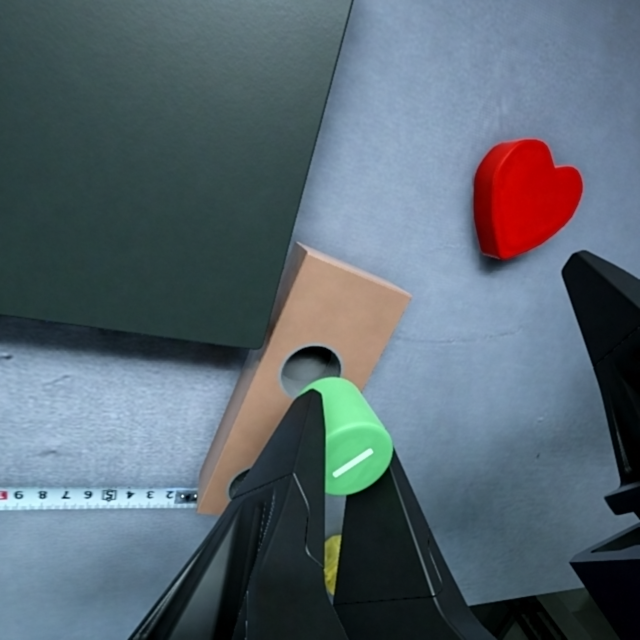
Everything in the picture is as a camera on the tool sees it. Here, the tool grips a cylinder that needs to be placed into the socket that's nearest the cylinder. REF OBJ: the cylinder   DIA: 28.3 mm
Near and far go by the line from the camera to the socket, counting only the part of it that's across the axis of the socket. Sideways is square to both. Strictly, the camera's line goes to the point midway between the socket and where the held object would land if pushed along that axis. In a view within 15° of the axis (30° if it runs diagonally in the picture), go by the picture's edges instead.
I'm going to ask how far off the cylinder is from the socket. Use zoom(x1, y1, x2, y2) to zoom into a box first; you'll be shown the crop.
zoom(190, 250, 430, 490)
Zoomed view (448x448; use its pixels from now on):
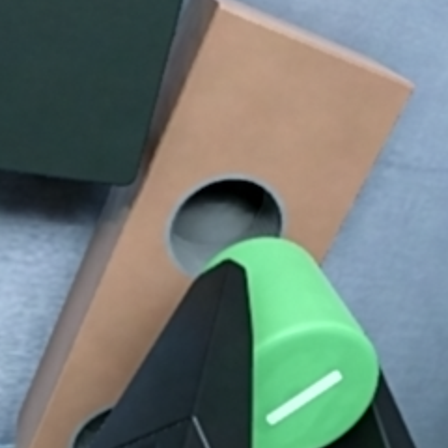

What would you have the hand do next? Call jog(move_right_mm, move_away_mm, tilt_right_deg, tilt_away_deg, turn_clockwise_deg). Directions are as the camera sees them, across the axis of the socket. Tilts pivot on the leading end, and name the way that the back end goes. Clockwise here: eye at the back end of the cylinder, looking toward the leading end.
jog(0.6, 3.5, -1, 0, 0)
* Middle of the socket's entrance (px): [227, 230]
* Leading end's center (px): [253, 295]
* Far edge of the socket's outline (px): [246, 273]
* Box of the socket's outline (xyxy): [169, 178, 281, 279]
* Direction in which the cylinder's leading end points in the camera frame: [-0.28, -0.36, 0.89]
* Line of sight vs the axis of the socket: 34°
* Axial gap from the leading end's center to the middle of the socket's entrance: 30.8 mm
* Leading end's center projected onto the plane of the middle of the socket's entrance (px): [220, 220]
